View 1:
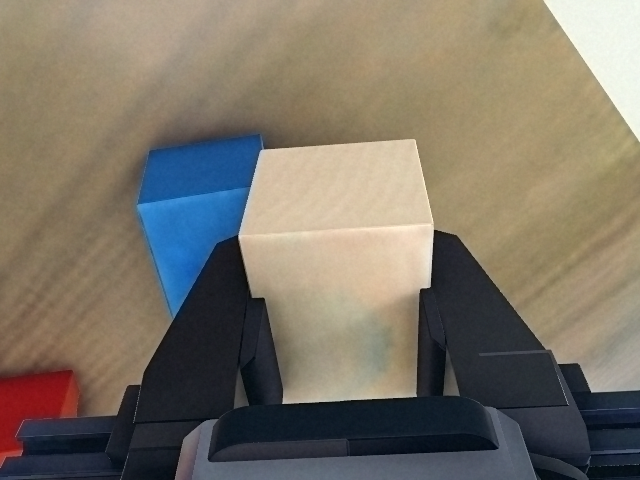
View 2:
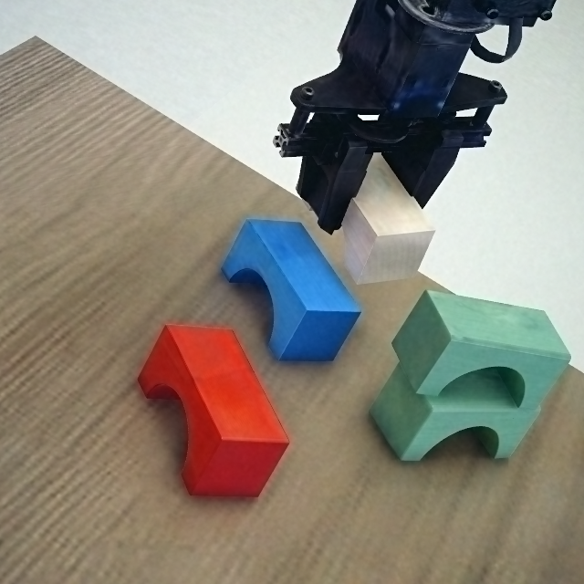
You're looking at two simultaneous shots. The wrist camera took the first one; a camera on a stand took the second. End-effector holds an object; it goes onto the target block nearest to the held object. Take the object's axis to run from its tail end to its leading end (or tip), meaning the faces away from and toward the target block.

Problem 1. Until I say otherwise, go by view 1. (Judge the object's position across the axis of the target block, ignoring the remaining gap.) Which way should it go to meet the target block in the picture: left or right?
Left
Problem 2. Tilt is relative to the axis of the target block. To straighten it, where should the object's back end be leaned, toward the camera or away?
It should be leaned toward the camera.
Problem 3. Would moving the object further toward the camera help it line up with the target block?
No
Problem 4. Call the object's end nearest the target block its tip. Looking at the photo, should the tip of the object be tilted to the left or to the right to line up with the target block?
To the left.
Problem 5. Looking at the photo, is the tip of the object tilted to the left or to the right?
To the right.
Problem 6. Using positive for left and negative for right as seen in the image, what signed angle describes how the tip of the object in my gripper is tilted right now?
-11°
